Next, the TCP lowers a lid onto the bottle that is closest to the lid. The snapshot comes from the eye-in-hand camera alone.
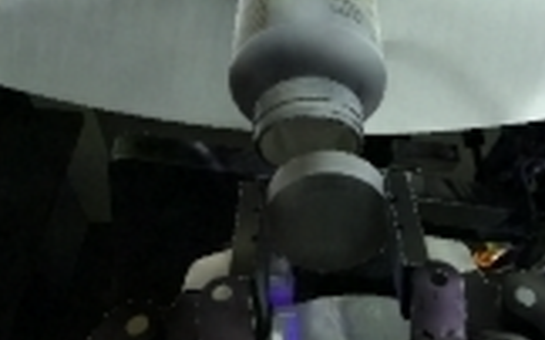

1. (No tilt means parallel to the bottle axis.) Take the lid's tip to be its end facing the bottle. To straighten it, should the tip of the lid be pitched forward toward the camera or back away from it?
The tip should be pitched forward toward the camera.

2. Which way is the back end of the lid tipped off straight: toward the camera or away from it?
The back end is tipped toward the camera.

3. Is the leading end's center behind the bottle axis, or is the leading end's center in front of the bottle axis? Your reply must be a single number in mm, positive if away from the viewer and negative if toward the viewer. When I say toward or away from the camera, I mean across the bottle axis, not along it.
13

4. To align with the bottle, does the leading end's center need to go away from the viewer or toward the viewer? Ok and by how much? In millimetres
13 mm toward

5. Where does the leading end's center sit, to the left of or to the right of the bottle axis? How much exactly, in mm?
6 mm right

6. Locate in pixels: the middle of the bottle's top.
(308, 147)

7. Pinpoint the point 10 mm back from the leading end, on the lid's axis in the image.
(328, 222)

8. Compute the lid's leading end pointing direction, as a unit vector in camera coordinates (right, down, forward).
[-0.03, -0.45, 0.89]

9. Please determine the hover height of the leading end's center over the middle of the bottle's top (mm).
13

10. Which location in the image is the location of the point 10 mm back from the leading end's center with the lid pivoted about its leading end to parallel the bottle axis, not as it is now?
(328, 230)

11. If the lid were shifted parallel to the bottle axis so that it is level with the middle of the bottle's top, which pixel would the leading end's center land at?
(325, 168)
